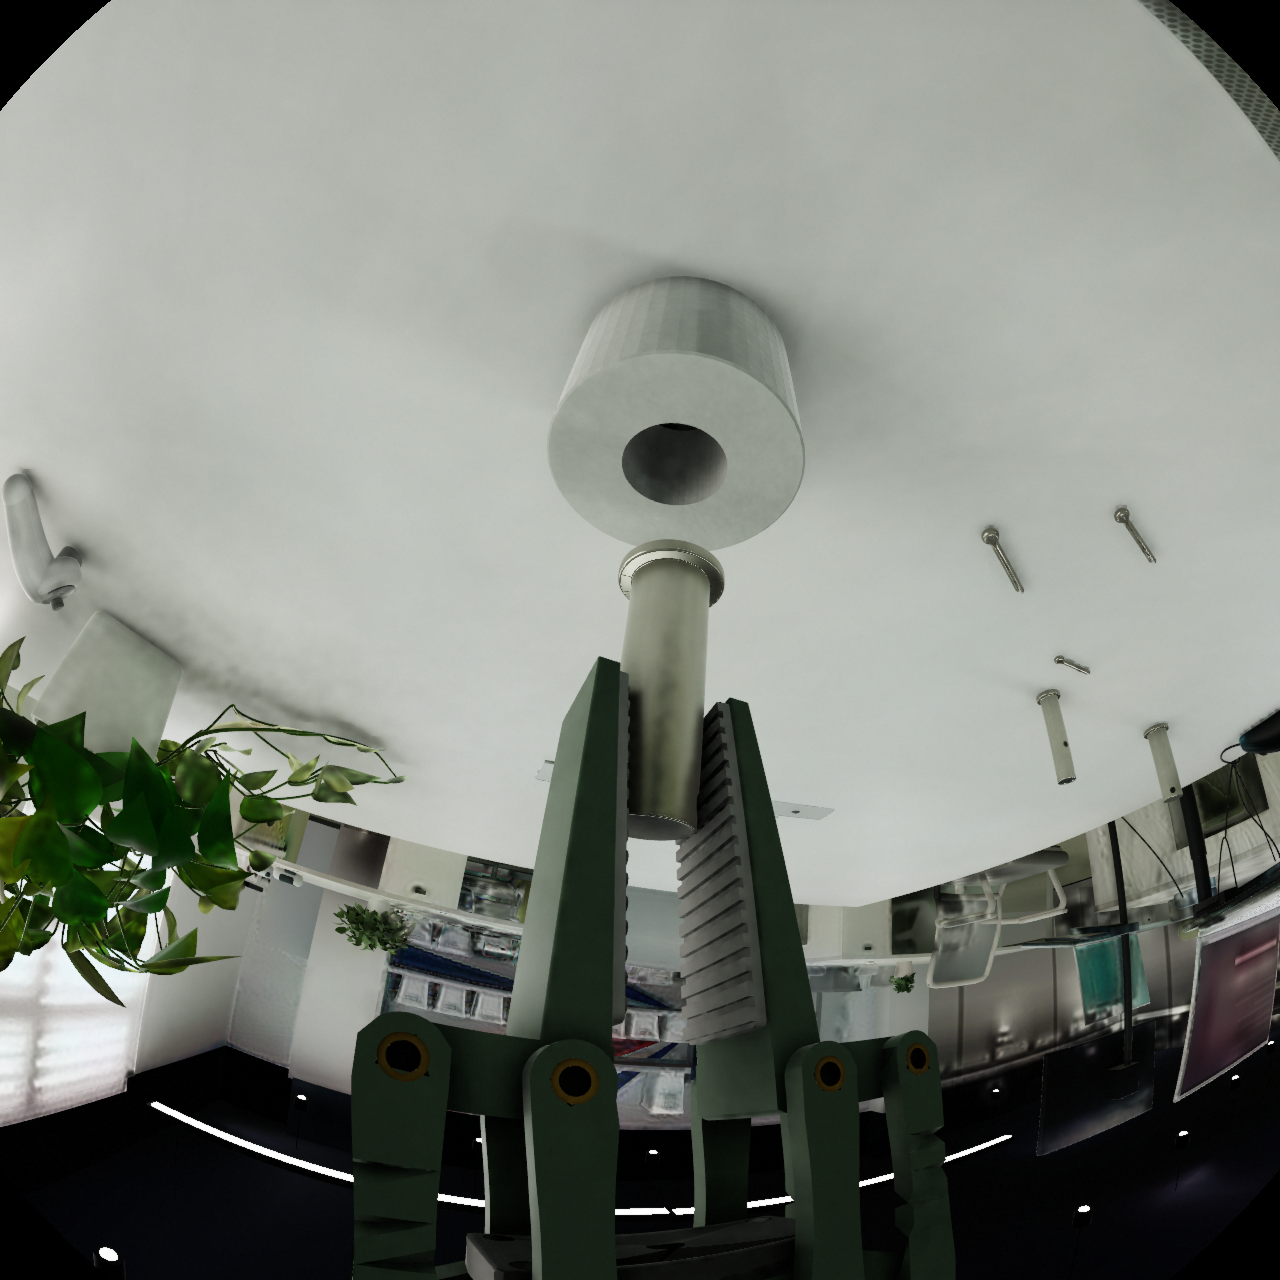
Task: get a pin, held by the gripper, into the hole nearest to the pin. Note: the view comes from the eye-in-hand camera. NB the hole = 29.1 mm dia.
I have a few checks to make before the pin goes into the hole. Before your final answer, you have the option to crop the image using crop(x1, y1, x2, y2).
crop(330, 310, 920, 900)
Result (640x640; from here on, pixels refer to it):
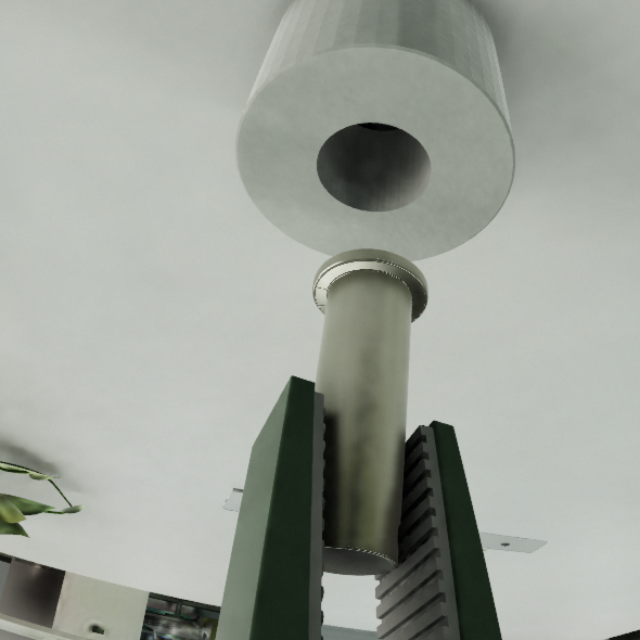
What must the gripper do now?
Move the pin 2.1 mm to the left and 11.3 mm toward the viewer. Then slide it straight in.
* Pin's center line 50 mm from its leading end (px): (351, 487)
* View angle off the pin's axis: 49 degrees
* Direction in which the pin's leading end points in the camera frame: [0.10, -0.82, 0.56]
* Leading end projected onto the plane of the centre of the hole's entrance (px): (378, 203)
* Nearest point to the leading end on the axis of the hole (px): (365, 253)
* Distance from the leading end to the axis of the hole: 11.5 mm
